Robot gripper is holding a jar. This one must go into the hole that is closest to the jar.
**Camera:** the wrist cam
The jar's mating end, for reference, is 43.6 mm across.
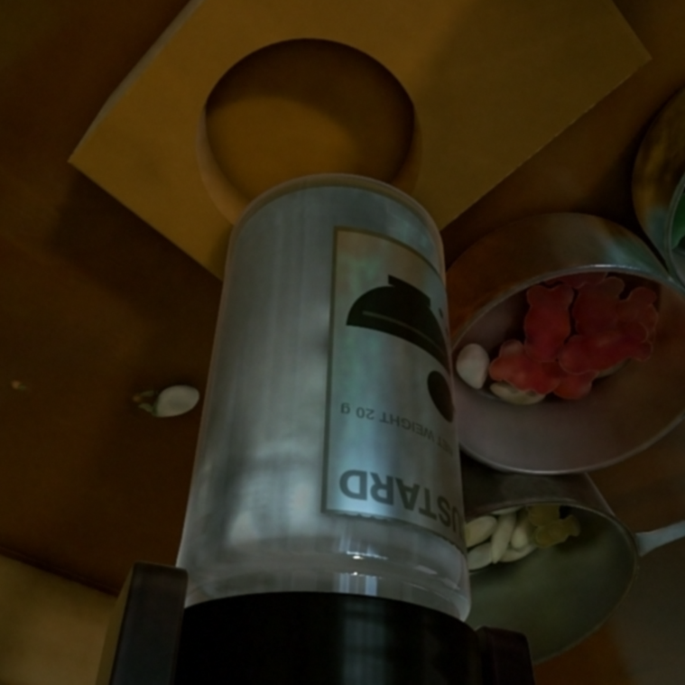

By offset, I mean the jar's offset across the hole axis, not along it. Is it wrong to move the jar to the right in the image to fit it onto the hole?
Yes
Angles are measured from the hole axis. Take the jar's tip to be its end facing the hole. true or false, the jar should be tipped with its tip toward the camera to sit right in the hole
false
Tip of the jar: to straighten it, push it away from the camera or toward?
Away
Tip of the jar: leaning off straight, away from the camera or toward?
Toward
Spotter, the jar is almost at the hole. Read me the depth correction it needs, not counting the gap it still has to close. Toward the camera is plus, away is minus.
+18.1 mm
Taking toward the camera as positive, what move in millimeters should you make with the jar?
18.1 mm
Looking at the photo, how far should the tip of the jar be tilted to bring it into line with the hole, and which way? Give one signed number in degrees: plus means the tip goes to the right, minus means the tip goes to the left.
-3°
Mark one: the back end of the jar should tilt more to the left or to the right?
right
